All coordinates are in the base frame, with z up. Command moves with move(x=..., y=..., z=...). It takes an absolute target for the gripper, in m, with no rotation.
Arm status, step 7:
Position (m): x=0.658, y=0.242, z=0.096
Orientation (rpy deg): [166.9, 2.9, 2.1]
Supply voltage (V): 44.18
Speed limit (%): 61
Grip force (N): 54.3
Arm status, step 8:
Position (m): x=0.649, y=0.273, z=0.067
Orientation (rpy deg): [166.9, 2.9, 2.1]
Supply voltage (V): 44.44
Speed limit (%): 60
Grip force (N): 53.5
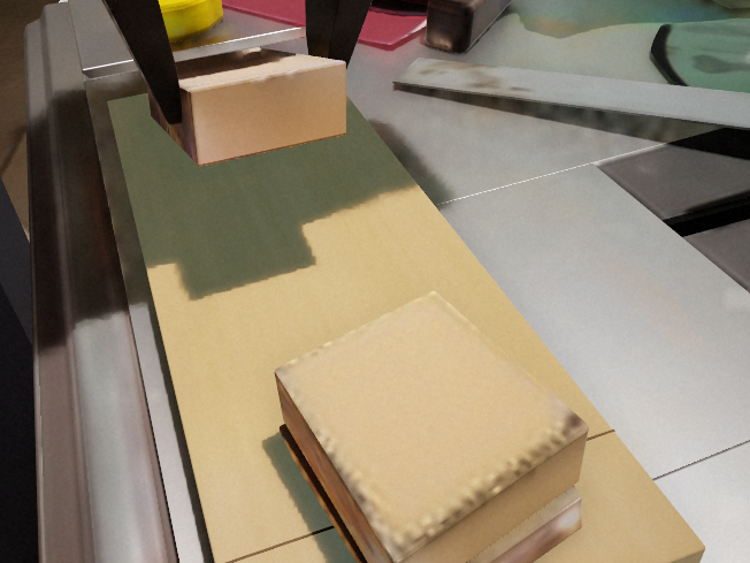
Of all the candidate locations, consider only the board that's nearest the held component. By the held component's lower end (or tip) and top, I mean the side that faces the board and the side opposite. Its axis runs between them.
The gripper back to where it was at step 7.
move(x=0.658, y=0.242, z=0.096)
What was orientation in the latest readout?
[166.9, 2.9, 2.1]
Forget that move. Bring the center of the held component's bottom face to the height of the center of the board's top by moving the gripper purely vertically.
move(x=0.649, y=0.273, z=0.033)
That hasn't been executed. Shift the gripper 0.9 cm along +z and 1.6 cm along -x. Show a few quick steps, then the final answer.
Now at x=0.649, y=0.273, z=0.067
Move by x=-0.016, y=0.000, z=0.009
x: 0.649 - 0.016 = 0.633
y: 0.273 + 0.000 = 0.273
z: 0.067 + 0.009 = 0.076
Answer: move(x=0.633, y=0.273, z=0.076)
